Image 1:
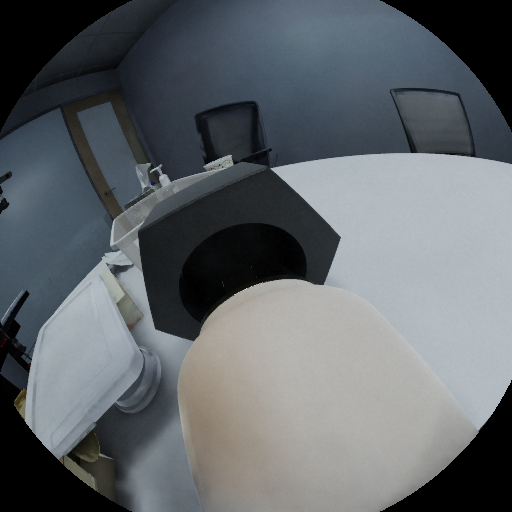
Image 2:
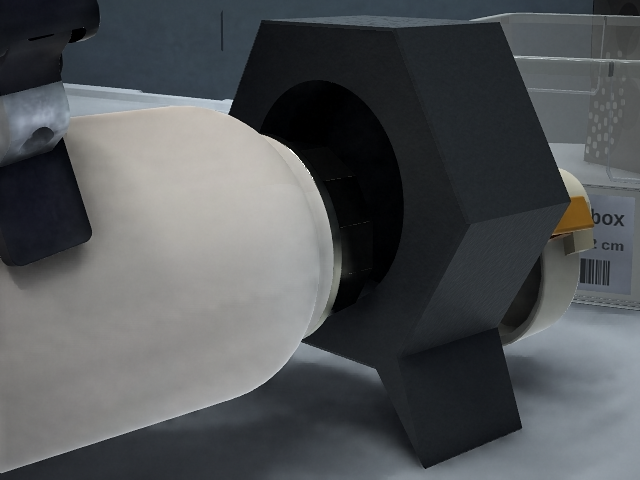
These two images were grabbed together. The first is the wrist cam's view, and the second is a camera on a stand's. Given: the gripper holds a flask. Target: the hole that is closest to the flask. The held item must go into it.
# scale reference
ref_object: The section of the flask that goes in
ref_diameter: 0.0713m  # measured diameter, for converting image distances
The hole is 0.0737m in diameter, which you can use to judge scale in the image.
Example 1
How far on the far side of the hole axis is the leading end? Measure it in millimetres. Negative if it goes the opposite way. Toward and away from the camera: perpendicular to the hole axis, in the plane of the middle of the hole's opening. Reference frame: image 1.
+11.8

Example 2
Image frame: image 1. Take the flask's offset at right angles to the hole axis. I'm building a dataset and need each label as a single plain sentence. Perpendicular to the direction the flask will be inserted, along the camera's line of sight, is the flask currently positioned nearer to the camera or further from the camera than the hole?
It is positioned further from the camera.

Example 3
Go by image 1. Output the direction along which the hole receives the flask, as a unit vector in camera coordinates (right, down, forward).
[-0.30, -0.48, 0.83]

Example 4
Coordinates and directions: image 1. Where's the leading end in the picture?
(255, 305)

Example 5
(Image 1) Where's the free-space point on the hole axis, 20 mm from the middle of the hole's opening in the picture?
(258, 312)

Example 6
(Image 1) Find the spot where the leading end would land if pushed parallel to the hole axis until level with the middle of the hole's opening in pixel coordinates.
(253, 301)

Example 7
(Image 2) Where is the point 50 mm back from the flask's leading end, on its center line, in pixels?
(188, 255)

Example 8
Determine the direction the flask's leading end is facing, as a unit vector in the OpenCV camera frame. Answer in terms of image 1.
[-0.30, -0.48, 0.82]

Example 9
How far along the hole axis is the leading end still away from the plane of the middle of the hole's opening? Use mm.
4.1 mm

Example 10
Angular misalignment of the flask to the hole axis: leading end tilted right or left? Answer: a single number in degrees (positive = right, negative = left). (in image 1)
0

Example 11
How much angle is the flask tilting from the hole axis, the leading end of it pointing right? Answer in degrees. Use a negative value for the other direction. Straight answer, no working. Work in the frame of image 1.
0

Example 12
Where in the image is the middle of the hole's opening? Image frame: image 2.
(323, 192)

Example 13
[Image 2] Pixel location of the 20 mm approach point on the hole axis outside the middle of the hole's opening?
(276, 201)

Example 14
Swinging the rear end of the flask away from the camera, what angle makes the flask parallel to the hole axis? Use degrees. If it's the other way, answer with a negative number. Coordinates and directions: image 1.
0

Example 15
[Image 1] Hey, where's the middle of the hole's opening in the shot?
(247, 287)

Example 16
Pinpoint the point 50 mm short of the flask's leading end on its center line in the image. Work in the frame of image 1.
(291, 382)

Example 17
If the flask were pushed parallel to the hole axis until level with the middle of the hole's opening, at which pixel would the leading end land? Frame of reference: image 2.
(321, 227)

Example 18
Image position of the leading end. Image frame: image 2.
(312, 229)

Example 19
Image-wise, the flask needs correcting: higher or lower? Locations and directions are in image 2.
Higher

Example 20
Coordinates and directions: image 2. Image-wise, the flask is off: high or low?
Low

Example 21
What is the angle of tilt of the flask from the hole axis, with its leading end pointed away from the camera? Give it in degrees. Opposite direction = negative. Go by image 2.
0
